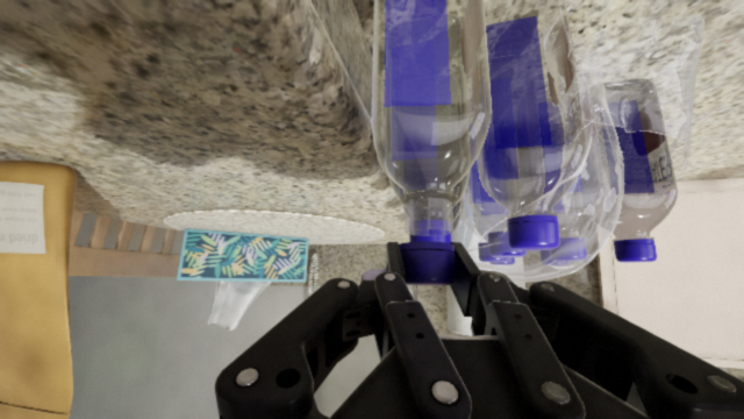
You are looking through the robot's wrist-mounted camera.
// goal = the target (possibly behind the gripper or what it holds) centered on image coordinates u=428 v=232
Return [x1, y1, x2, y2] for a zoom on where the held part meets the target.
[370, 210, 490, 330]
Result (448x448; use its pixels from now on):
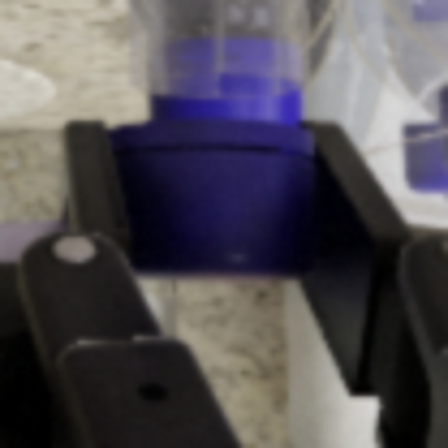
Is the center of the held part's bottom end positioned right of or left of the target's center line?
Left
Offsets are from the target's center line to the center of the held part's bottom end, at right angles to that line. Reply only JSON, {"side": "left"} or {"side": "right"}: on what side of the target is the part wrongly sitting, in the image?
{"side": "left"}
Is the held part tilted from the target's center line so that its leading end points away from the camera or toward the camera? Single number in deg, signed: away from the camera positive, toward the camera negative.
3.3
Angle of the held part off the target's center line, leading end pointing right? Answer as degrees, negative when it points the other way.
-0.3
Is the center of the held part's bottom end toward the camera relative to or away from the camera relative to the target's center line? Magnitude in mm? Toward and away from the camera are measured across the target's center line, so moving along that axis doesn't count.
Hard to tell from this view: probably between 9.0 mm toward and 8.0 mm away. A closer look or another angle would help.
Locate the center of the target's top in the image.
(219, 85)
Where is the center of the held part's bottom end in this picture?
(204, 137)
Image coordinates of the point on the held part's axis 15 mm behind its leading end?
(207, 242)
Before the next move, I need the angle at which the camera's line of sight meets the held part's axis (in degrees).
80.6 degrees
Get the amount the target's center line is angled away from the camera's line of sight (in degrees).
81.4 degrees
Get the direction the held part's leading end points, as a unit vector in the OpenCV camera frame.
[0.02, -0.96, 0.28]
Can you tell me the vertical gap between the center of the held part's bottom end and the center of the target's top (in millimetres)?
7.1 mm
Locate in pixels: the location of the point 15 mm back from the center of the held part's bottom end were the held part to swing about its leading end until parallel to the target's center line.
(206, 242)
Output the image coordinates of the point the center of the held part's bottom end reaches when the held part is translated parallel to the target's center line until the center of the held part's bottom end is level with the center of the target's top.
(203, 88)
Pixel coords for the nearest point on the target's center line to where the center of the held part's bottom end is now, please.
(220, 135)
